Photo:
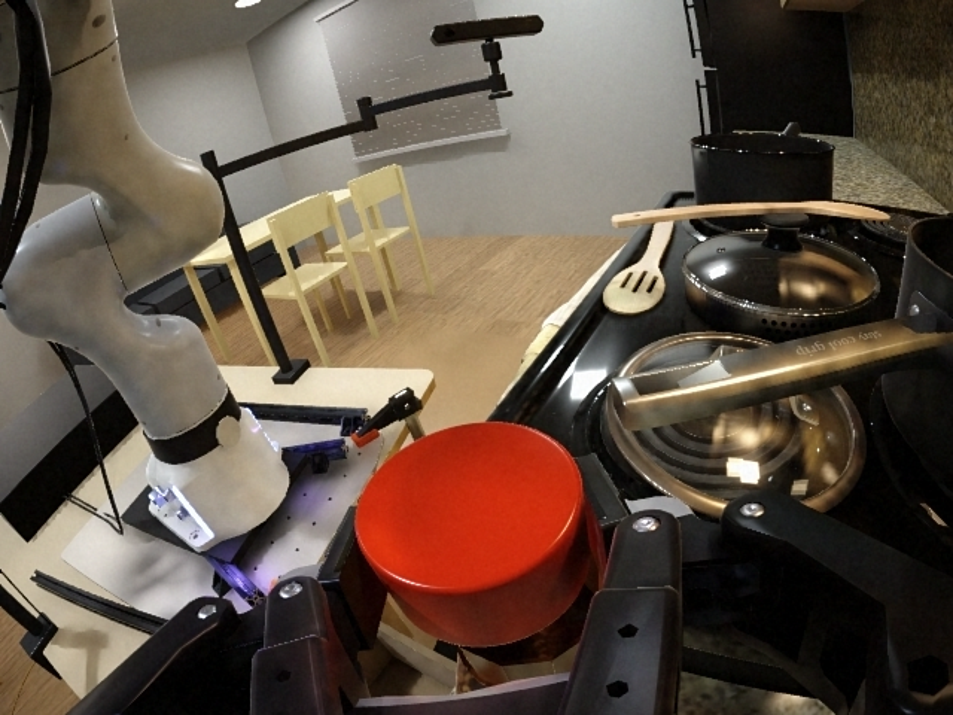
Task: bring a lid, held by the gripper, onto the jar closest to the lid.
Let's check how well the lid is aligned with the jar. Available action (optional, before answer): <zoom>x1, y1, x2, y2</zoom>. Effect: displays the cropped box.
<zoom>240, 305, 650, 715</zoom>
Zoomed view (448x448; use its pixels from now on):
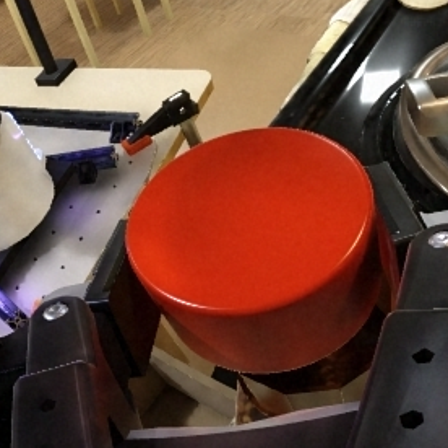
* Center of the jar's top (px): (308, 309)
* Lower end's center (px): (270, 279)
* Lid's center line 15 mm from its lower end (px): (257, 244)
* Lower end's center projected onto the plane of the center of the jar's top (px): (278, 300)

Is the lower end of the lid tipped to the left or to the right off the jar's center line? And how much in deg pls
1° right

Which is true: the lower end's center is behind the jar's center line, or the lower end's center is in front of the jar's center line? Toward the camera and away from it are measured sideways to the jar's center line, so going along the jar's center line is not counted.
Behind

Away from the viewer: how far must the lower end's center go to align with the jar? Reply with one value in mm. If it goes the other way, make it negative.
-5
